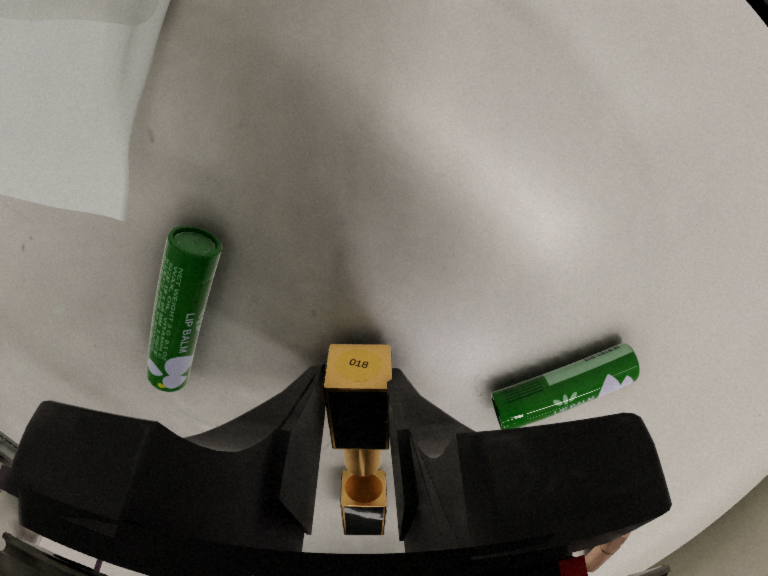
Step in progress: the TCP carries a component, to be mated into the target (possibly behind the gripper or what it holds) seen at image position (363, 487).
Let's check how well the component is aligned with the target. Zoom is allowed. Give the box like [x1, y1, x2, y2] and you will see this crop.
[240, 350, 440, 550]
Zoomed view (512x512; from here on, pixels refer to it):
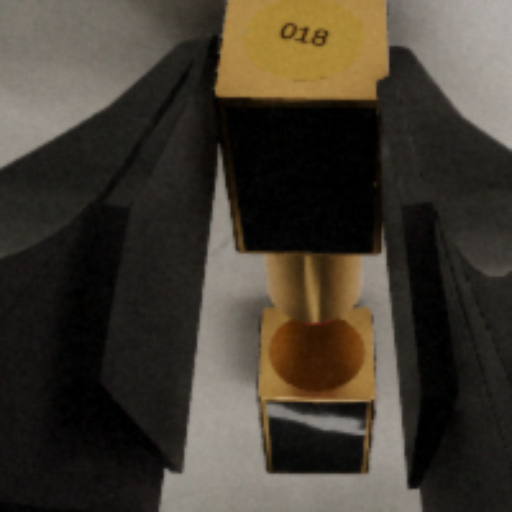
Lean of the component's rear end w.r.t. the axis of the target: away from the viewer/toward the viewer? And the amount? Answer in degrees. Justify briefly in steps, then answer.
If it were straight, the component would be seen about 35° from end-on
It's seen about 31° from end-on
Its rear end leans 35 - 31 = 4° toward the viewer, so its leading end points away from the viewer
=> Toward, 4°
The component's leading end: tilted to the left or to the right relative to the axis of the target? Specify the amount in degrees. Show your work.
Leading end at (315, 297)
50 mm back along its center line: (307, 124)
If it were straight, that would be at (315, 108)
The difference has a component of 7.7 px to the left
At about 6.68 px/mm, that's 7.7 / 6.68 = 1.2 mm
Its rear end leans asin(1.2 / 50) = 1° that way, so its leading end points to the right
=> Right, 1°
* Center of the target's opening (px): (316, 351)
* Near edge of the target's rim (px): (317, 391)
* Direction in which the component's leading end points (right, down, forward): [-0.02, 0.85, 0.53]
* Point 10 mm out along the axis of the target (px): (316, 325)
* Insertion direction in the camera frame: [-0.04, 0.88, 0.47]
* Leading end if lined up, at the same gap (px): (316, 295)
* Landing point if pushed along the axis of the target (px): (315, 354)
